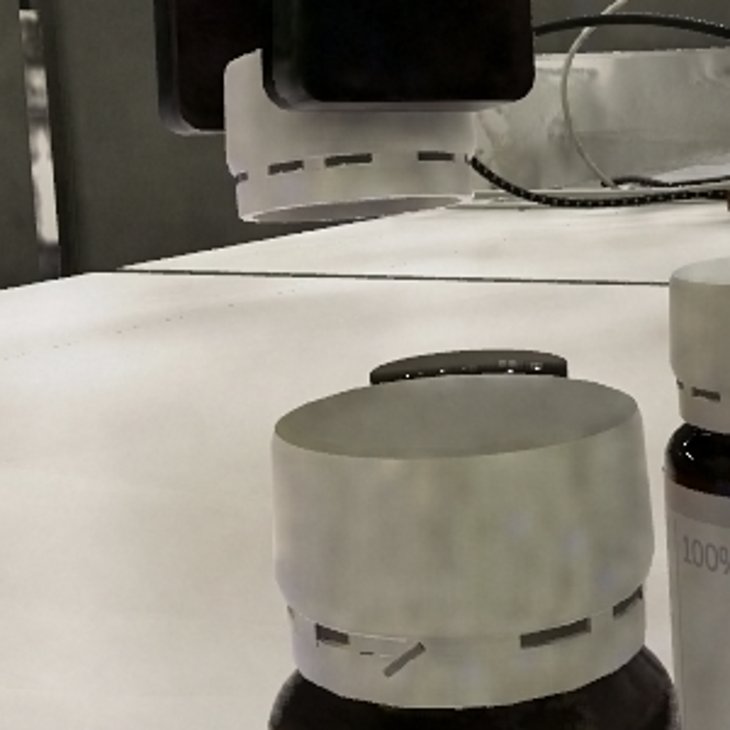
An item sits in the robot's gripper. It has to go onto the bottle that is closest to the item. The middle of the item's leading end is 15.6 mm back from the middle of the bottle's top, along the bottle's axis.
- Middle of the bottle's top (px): (468, 367)
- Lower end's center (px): (357, 209)
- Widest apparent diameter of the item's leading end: 235 px
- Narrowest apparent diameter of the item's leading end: 19 px
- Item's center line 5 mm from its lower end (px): (352, 153)
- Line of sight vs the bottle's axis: 79.3 degrees
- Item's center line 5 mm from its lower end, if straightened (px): (354, 152)
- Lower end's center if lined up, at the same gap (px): (458, 199)
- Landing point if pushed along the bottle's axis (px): (368, 384)

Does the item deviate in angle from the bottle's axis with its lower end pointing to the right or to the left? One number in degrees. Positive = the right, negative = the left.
1.4

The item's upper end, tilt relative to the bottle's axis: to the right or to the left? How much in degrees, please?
1.4 degrees left

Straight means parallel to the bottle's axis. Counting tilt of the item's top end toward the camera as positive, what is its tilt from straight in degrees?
-9.4°

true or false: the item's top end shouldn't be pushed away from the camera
true

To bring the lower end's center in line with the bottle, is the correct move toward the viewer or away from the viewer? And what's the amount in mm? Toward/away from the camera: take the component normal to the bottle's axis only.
4.9 mm away

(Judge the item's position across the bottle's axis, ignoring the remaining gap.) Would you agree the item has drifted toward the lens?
Yes
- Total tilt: 9.5 degrees
